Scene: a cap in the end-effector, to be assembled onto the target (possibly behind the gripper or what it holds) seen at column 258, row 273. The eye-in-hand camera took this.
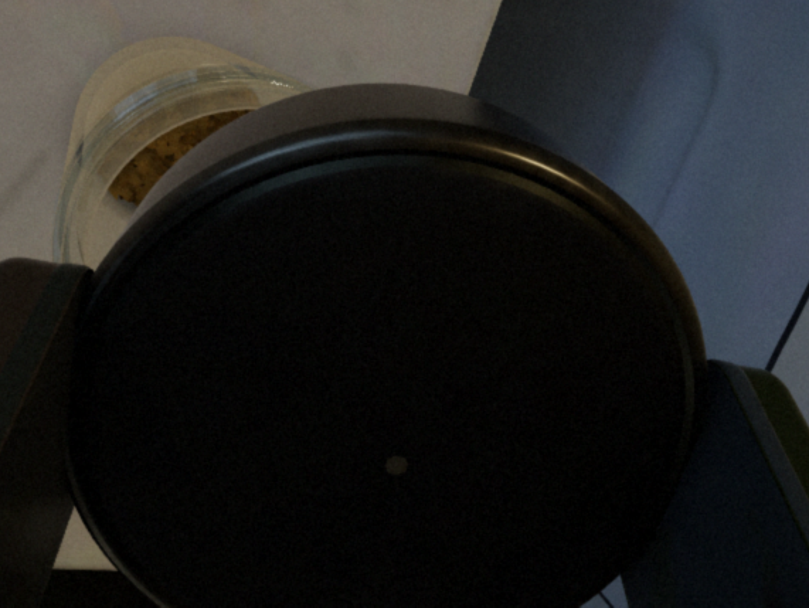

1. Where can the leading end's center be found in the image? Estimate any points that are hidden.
(382, 352)
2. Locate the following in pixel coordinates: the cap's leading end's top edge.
(380, 78)
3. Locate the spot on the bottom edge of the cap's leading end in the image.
(383, 557)
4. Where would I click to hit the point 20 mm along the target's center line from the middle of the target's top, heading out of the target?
(298, 341)
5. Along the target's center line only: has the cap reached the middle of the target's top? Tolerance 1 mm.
no
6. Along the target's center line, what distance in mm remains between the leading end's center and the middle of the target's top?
28 mm
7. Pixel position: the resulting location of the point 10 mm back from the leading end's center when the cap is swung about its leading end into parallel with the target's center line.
(424, 405)
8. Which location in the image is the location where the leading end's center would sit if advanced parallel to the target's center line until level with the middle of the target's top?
(303, 255)
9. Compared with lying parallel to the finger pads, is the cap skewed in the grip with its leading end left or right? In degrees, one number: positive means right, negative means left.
0
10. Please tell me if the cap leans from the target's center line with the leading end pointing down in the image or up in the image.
up
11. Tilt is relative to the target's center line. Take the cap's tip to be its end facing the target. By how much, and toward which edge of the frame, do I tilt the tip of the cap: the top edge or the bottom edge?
3° toward the bottom edge
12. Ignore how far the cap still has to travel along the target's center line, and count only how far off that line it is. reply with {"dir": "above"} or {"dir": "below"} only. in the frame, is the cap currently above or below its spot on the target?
{"dir": "above"}
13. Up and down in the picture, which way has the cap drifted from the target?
Up
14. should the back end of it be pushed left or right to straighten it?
right
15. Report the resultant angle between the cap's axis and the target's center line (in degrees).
16°
